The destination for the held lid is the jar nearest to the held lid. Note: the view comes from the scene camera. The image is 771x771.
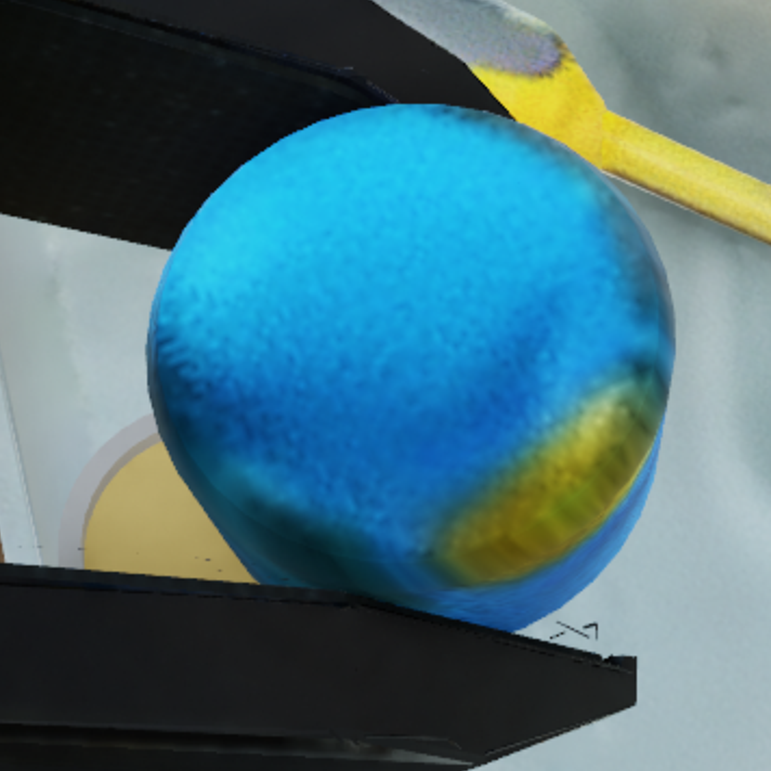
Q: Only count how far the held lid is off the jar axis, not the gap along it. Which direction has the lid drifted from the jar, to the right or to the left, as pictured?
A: It has drifted to the right.
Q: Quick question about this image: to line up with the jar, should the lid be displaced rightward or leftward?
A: It should be displaced leftward.
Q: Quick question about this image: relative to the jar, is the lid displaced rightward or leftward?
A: It's displaced rightward.
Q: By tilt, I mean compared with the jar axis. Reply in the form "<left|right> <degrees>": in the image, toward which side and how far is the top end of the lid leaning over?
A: left 10
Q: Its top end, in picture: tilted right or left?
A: left
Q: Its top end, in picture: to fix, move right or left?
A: right
